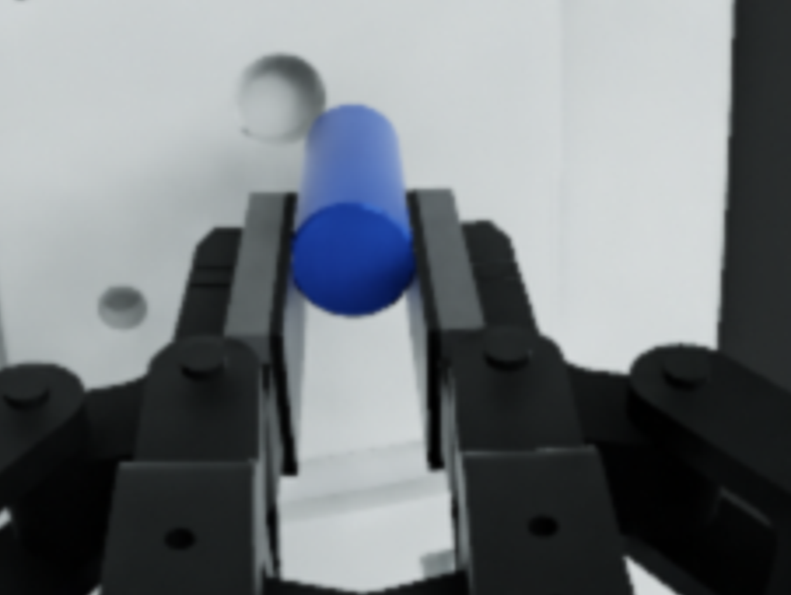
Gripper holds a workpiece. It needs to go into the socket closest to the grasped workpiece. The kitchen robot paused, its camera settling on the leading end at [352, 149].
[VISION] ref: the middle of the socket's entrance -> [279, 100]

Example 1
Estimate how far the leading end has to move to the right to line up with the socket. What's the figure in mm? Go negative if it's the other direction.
-9.1

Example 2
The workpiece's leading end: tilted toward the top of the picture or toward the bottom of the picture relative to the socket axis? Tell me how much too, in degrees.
Up, 1°

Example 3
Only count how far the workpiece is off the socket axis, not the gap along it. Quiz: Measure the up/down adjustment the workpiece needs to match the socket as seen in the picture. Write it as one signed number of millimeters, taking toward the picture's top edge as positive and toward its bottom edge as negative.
+5.2 mm

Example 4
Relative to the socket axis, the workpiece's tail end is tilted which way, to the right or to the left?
Left

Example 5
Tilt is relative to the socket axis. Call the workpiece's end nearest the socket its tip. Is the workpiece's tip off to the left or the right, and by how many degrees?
The right, 15°
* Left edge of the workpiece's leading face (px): [304, 149]
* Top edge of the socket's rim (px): [277, 54]
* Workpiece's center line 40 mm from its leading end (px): [352, 236]
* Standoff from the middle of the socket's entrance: 16.8 mm
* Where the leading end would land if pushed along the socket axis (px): [328, 124]
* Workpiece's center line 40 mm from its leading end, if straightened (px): [429, 227]
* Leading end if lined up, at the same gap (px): [299, 123]
